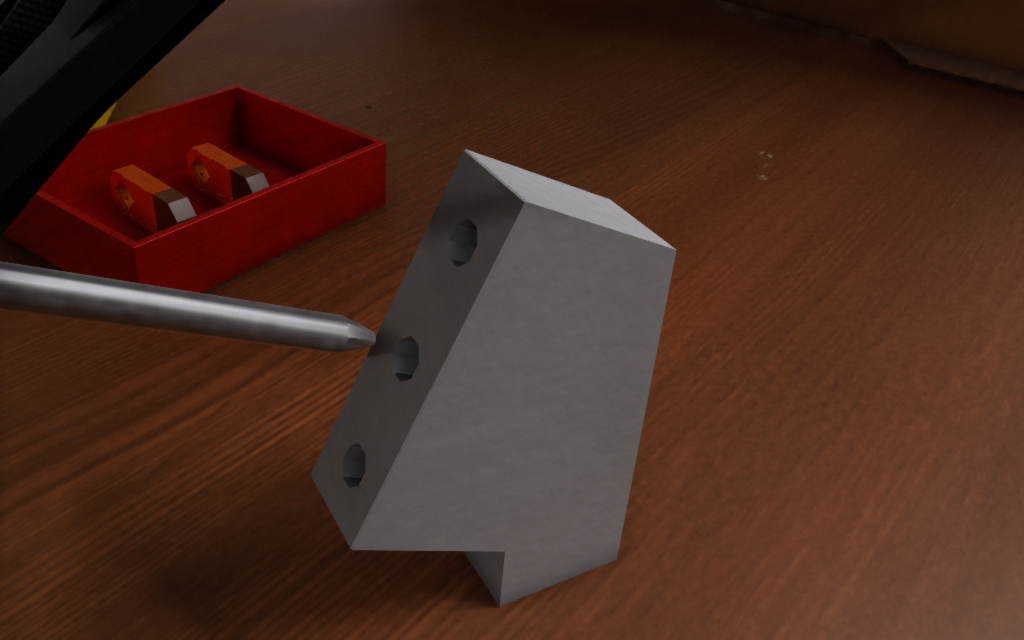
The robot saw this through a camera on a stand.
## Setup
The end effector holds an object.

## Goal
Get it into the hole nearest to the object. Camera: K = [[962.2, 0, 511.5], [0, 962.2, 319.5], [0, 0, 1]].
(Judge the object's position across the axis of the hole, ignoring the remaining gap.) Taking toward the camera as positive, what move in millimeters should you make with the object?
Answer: -7.1 mm
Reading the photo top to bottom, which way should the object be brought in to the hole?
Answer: Toward the bottom
